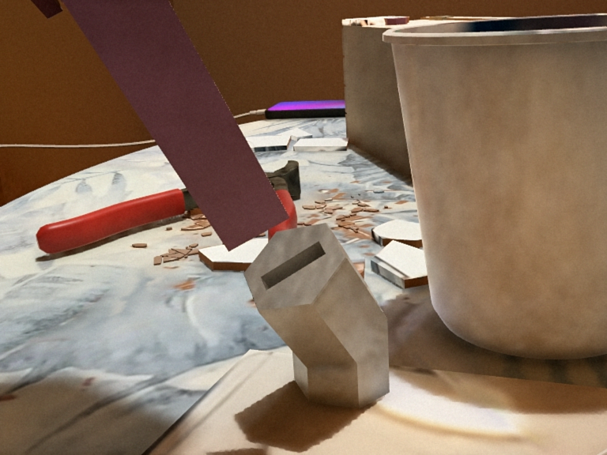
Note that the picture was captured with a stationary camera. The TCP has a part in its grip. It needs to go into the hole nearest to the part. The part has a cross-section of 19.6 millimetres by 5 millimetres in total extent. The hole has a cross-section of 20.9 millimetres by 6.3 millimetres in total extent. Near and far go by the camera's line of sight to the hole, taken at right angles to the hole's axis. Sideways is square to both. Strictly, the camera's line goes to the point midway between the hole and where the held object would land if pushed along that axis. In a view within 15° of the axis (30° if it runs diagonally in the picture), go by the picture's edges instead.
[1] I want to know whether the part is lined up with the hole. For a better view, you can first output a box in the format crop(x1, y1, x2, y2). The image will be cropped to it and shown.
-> crop(30, 20, 350, 340)
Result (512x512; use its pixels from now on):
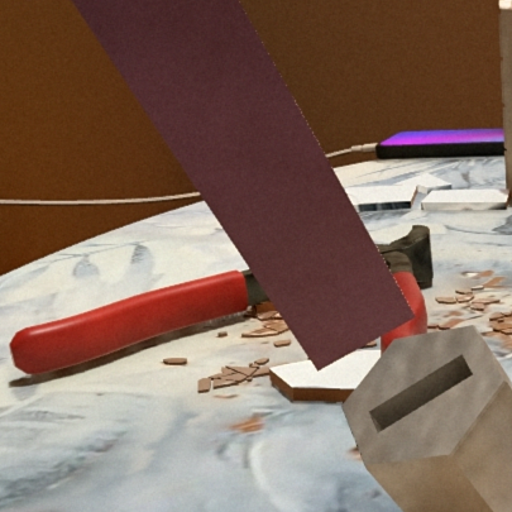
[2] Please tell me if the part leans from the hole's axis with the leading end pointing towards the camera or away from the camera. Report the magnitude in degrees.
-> Towards, 2°
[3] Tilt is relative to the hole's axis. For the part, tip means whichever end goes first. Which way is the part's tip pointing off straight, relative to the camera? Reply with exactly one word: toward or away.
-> toward
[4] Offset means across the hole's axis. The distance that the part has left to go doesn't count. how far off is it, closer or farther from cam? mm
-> closer, 1 mm
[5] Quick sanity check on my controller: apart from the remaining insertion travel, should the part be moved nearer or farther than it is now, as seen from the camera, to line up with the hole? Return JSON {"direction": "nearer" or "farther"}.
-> {"direction": "farther"}
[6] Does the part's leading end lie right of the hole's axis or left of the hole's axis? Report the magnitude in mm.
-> Left, 2 mm
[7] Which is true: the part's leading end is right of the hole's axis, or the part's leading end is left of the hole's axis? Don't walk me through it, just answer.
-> Left
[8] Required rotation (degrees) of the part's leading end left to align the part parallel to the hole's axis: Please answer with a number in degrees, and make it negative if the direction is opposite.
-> -5
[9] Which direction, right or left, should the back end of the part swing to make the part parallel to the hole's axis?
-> Left
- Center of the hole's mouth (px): (420, 393)
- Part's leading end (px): (363, 336)
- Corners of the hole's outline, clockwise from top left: (368, 411), (462, 354), (473, 374), (377, 433)
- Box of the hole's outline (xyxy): [368, 354, 473, 433]
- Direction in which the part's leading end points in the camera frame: [0.38, 0.68, 0.62]
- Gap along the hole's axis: 20 mm
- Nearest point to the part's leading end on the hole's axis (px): (370, 326)
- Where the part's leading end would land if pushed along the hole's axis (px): (413, 402)
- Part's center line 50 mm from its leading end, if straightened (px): (204, 129)
